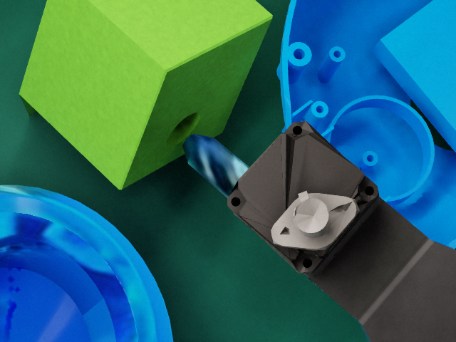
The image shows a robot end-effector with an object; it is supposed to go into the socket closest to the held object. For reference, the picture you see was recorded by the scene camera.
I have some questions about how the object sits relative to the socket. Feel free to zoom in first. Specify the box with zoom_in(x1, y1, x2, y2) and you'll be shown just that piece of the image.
zoom_in(160, 100, 260, 200)
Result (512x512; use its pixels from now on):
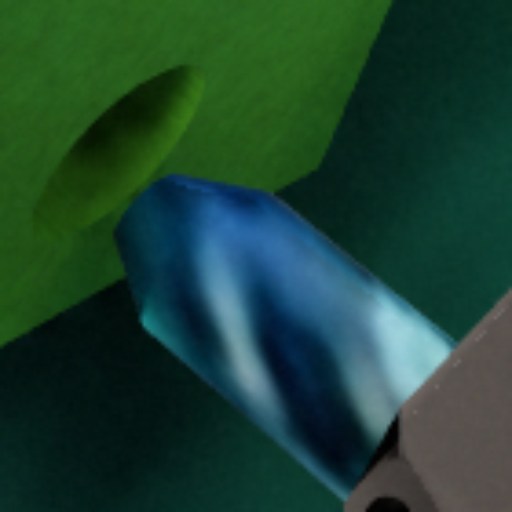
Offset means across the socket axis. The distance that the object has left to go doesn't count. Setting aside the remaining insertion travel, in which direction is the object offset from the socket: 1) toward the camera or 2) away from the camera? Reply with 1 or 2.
2
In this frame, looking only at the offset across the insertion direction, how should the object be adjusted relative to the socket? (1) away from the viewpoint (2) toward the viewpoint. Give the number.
2
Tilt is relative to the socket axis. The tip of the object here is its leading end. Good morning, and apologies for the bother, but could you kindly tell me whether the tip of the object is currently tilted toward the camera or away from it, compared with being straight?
Away
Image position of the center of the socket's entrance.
[118, 153]
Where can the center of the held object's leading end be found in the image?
[146, 207]
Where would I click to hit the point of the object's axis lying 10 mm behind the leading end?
[253, 298]
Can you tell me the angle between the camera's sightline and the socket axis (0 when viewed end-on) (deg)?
69
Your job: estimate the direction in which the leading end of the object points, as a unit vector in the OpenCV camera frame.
[-0.70, -0.59, 0.41]
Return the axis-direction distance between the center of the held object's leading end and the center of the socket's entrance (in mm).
3
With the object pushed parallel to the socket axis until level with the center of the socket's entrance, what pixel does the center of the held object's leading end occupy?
[118, 182]
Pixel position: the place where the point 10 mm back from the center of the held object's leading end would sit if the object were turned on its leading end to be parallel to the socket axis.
[253, 306]
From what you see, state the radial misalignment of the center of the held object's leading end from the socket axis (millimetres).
4
